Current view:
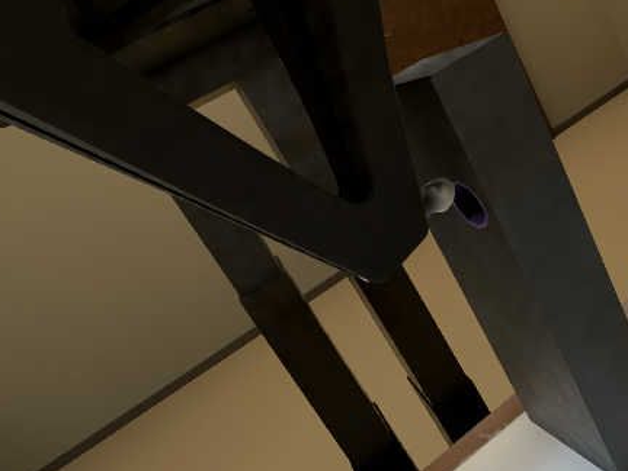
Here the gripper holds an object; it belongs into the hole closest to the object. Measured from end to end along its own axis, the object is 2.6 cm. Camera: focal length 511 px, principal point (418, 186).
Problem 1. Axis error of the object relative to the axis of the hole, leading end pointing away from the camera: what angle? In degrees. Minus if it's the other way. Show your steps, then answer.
Leading end at (447, 184)
10 mm back along its center line: (418, 216)
If it were straight, that would be at (410, 210)
The difference has a component of 1.9 px towards the camera
At about 1.72 px/mm, that's 1.9 / 1.72 = 1.1 mm
Its rear end leans asin(1.1 / 10) = 6° that way, so its leading end points away from the camera
Answer: 6

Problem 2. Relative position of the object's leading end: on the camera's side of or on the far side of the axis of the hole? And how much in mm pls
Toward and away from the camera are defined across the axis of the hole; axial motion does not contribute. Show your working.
Leading end at (447, 184), hole at (467, 205)
Gap along the axis ≈ 2.7 mm
Pushed straight in, it lands at (457, 178)
Its miss has a component of 7.2 px towards the camera
Scale that way ≈ 2.05 px/mm
Offset = 7.2 / 2.05 = 3.5 mm
Answer: camera's side, 3.5 mm

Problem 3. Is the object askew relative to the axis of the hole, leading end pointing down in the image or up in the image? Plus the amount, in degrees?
up, 11 degrees
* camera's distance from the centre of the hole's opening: 11.1 cm
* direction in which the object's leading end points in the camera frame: [0.61, -0.63, 0.48]
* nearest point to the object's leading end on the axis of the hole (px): (458, 211)
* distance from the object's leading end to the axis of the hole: 6.9 mm
